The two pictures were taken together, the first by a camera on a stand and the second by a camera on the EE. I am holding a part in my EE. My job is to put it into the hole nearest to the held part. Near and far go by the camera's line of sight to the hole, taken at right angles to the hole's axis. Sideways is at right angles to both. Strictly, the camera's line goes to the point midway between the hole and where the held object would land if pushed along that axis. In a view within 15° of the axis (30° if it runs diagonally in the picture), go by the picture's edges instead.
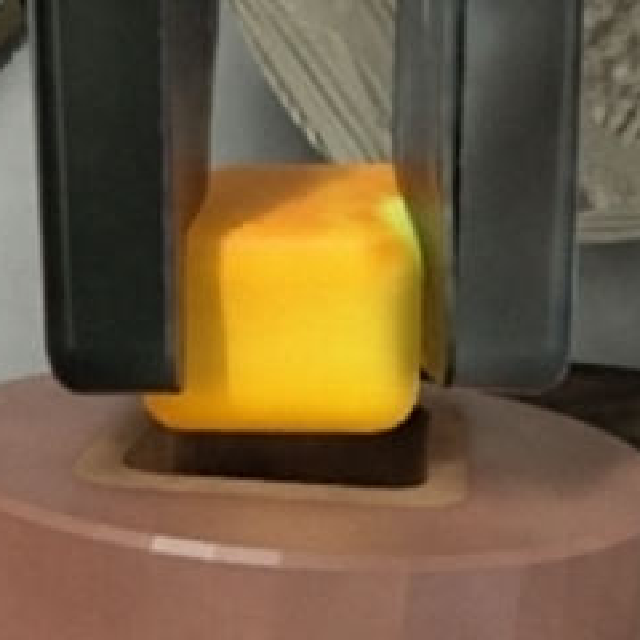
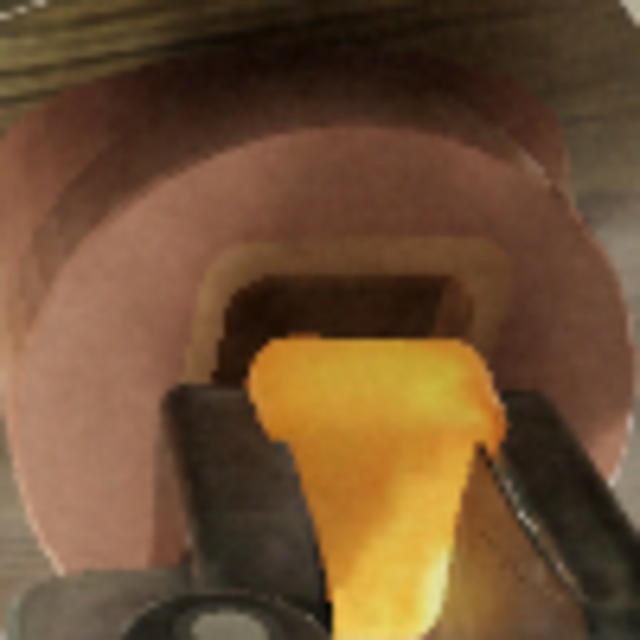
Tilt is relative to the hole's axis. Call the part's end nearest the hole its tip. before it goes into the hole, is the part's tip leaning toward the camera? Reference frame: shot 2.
yes
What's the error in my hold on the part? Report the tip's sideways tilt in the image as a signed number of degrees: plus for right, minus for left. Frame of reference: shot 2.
9°
